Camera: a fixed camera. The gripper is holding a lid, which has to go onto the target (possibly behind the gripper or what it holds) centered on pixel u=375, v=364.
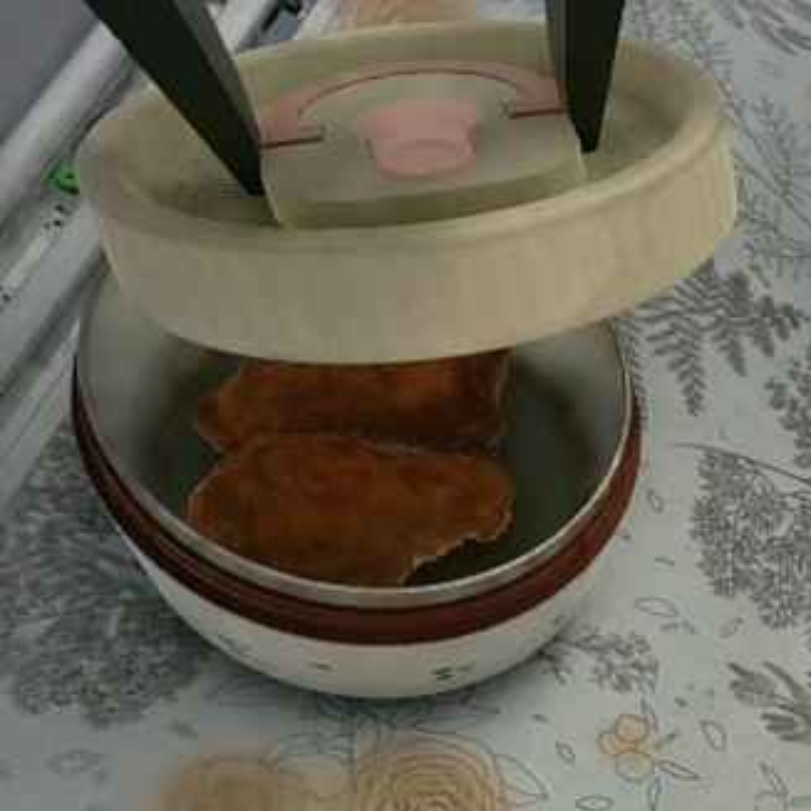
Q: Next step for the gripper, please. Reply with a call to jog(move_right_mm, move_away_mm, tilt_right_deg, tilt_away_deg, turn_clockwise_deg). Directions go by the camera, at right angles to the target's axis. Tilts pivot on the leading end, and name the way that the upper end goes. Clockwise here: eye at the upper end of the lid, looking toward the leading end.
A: jog(-13.6, -13.8, 14, -29, 0)
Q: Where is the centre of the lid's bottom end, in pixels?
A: (442, 218)
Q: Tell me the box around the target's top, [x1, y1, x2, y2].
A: [77, 154, 632, 594]
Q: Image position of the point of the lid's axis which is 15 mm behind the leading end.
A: (421, 141)
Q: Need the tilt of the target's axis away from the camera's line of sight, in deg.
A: 33
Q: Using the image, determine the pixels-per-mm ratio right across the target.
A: 5.1
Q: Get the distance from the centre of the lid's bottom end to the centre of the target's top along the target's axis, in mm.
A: 33.2
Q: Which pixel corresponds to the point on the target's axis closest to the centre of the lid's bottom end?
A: (369, 268)
